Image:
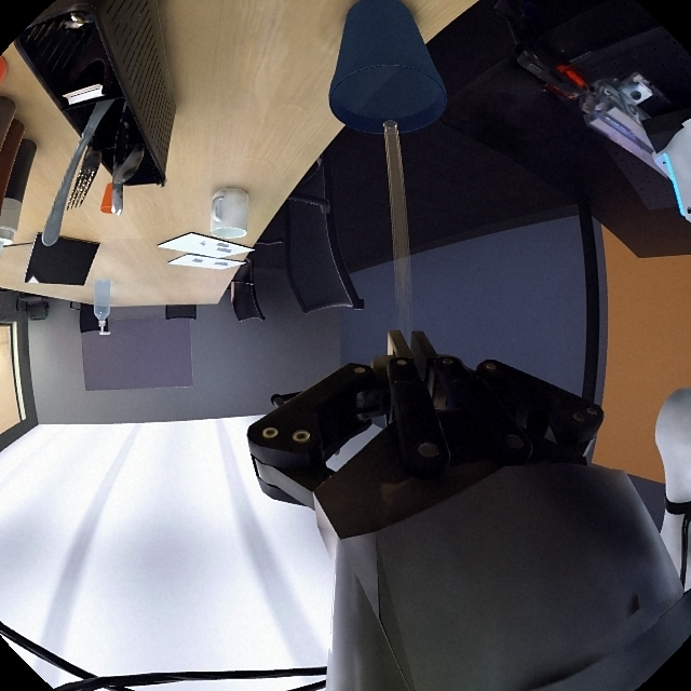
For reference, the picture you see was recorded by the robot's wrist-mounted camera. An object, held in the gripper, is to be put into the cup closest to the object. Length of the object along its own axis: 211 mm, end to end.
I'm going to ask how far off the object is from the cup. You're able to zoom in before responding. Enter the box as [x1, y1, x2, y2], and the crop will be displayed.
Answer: [300, 0, 520, 220]
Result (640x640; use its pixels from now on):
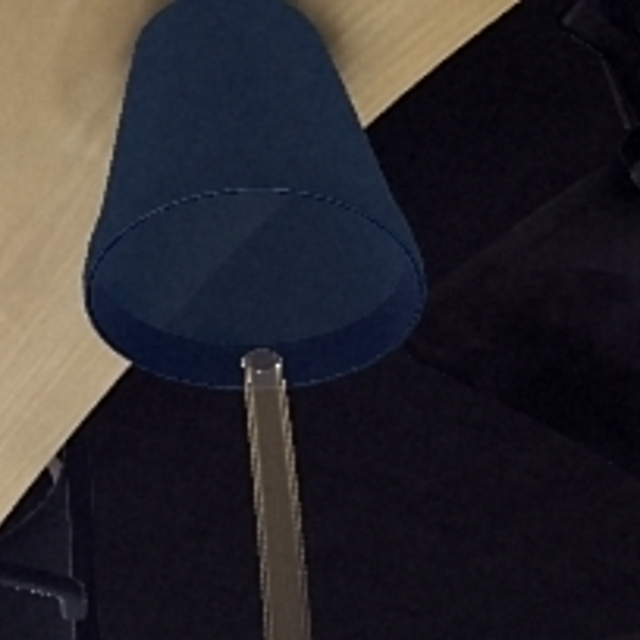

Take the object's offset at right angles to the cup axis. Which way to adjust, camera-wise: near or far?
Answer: Near.

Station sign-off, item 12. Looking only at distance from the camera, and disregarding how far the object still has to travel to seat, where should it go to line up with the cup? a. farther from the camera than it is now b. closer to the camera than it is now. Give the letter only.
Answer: b

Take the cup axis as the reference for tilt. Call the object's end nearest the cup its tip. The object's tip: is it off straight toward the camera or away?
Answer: Away, by 6°.

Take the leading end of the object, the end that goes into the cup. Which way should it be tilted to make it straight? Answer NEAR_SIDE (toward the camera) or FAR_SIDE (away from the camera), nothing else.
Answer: NEAR_SIDE
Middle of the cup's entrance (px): (255, 302)
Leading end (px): (261, 360)
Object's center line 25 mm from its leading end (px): (270, 434)
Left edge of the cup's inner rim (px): (92, 315)
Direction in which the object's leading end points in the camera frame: [-0.01, -1.00, 0.04]
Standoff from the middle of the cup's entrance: 1.7 cm
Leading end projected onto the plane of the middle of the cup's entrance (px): (257, 310)
